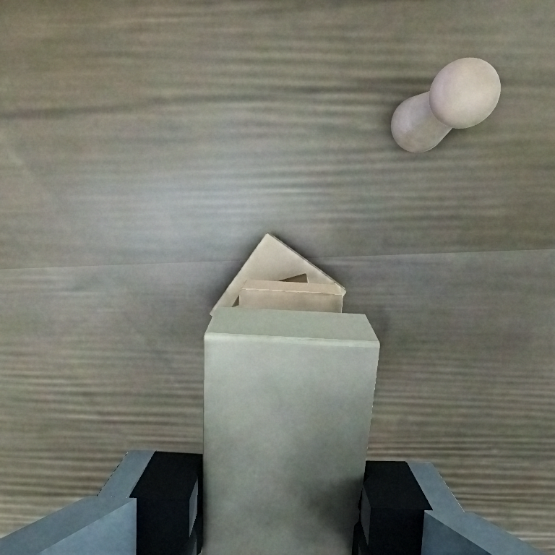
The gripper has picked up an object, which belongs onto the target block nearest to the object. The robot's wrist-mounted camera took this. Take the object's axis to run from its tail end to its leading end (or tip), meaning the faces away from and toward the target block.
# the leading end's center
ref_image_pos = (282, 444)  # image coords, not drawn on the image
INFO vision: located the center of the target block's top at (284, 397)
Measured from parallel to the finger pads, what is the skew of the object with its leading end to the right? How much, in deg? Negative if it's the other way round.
-0.3
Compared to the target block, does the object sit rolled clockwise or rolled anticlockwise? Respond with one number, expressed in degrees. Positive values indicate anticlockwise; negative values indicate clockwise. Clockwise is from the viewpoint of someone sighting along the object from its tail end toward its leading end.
0.0
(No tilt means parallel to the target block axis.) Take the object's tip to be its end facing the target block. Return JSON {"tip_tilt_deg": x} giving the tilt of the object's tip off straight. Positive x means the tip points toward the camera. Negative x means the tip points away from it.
{"tip_tilt_deg": 5.6}
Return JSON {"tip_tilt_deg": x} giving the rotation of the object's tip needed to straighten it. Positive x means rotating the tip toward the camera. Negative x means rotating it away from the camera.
{"tip_tilt_deg": -5.6}
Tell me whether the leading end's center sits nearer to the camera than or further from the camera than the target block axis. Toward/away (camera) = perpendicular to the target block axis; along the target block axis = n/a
Nearer
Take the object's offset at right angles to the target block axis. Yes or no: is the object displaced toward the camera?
Yes
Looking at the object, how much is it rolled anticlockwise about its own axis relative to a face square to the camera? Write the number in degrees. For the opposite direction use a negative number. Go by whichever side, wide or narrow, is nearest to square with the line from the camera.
-3.0
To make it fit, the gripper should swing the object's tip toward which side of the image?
Right
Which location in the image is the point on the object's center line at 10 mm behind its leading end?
(282, 478)
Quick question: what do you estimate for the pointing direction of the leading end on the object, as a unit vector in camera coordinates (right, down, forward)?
[0.01, -0.26, 0.96]
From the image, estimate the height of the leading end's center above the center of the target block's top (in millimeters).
31.7 mm
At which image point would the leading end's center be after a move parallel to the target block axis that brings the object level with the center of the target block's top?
(285, 383)
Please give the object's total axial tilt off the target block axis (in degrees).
5.9°
